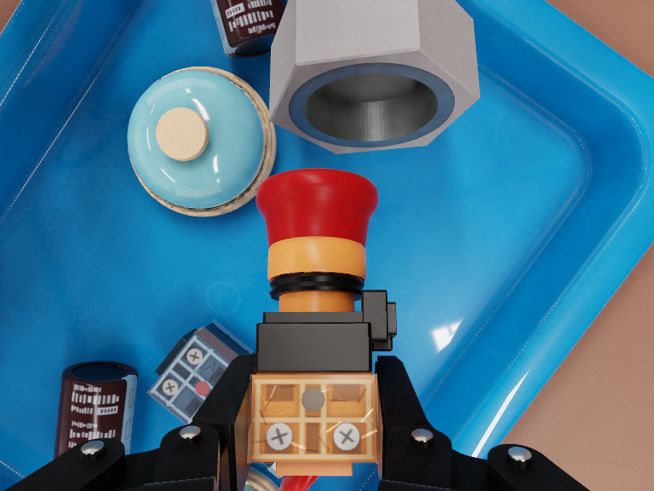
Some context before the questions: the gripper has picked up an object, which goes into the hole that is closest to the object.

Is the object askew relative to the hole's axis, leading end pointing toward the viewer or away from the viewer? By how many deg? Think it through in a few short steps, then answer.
If it were straight, the object would be seen about 68° from end-on
It's seen about 69° from end-on
Its back end leans 69 - 68 = 1° away from the viewer, so its leading end points toward the viewer
So: Toward, 1°

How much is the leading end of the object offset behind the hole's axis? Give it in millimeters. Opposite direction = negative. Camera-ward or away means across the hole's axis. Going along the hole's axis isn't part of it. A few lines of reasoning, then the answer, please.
Leading end at x=317, y=186, hole at x=370, y=111
Gap along the axis ≈ 25.2 mm
Pushed straight in, it lands at x=317, y=114
Its miss has a component of 1.9 px away from the viewer
Scale that way ≈ 1.55 px/mm
Offset = 1.9 / 1.55 = 1.2 mm
So: 1.2

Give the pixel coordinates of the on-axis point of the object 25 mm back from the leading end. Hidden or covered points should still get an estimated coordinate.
x=317, y=264

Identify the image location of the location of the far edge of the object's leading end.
x=320, y=205

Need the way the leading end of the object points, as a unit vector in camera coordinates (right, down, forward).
[0.00, -0.97, 0.25]

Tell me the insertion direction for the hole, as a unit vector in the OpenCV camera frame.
[0.00, -0.96, 0.27]

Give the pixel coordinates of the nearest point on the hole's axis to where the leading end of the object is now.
x=372, y=183
